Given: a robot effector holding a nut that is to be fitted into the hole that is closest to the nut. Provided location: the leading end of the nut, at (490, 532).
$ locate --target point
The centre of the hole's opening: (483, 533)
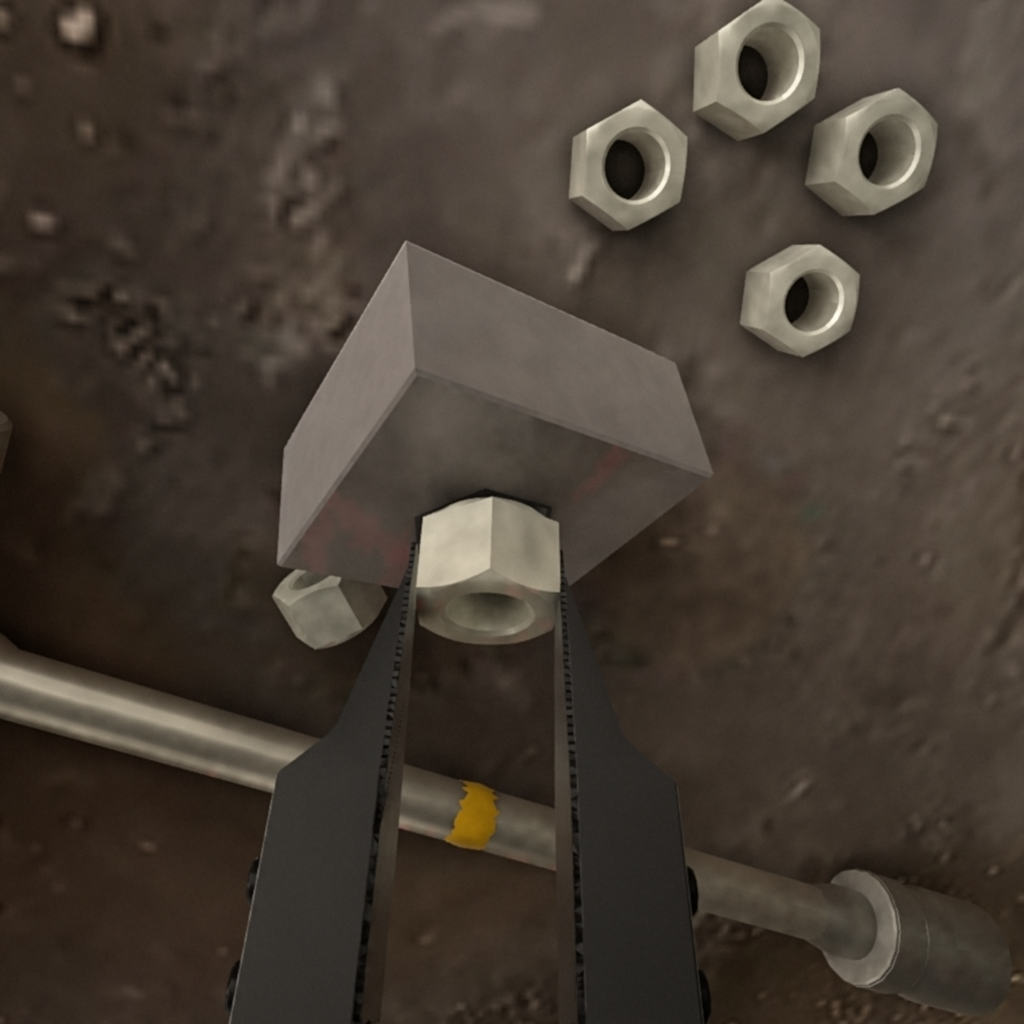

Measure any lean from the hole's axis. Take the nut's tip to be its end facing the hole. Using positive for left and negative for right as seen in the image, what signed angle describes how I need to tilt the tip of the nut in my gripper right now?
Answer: 8°
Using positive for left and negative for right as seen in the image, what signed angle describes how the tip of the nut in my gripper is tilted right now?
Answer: -8°
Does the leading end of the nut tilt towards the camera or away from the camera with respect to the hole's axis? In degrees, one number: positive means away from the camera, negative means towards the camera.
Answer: +2
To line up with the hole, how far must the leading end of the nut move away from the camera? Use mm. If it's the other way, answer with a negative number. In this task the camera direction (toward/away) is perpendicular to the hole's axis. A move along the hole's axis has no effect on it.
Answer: +8.6
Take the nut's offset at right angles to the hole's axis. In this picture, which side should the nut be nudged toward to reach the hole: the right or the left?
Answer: It should be nudged toward the left.
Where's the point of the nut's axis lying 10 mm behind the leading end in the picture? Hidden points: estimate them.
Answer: (488, 590)
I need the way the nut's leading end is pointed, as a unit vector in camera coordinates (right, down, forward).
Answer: [0.01, -0.82, 0.58]
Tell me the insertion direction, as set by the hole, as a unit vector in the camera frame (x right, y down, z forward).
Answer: [-0.12, -0.82, 0.55]
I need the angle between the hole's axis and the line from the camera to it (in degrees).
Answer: 58
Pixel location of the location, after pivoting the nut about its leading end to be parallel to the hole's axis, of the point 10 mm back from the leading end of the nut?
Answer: (497, 591)
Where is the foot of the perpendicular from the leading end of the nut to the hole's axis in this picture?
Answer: (486, 562)
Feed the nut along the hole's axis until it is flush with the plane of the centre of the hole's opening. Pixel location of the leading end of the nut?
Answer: (486, 503)
